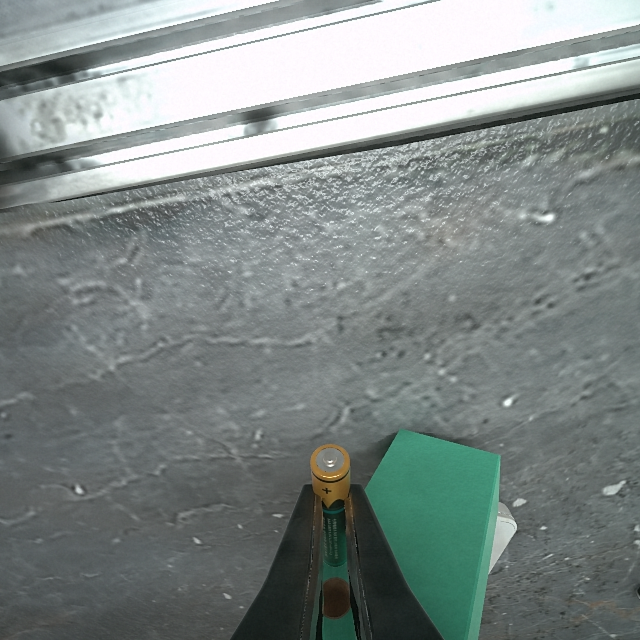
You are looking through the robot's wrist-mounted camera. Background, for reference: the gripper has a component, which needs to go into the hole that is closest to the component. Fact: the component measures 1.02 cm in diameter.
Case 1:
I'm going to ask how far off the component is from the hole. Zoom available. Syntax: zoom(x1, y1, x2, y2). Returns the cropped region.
zoom(210, 410, 440, 640)
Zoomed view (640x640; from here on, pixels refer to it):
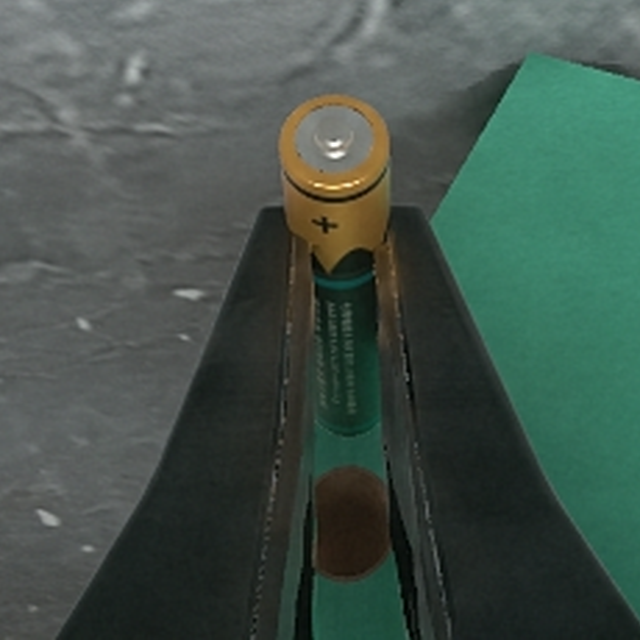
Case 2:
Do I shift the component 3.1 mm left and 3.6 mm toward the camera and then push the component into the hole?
No. Swing the component's tail end 4° left and 10° away from the camera, pivoting on its leading end. Then make that move, and push it straight in.
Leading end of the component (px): (347, 389)
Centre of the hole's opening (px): (347, 521)
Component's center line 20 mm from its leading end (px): (342, 287)
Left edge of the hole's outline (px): (301, 534)
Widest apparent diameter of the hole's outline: 107 px
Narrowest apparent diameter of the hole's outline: 91 px
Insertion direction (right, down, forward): [0.15, 0.93, 0.33]
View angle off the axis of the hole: 30°
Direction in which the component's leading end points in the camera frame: [0.05, 0.88, 0.48]
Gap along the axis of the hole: 15.7 mm
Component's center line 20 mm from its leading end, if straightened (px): (322, 260)
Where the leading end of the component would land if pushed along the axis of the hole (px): (365, 480)
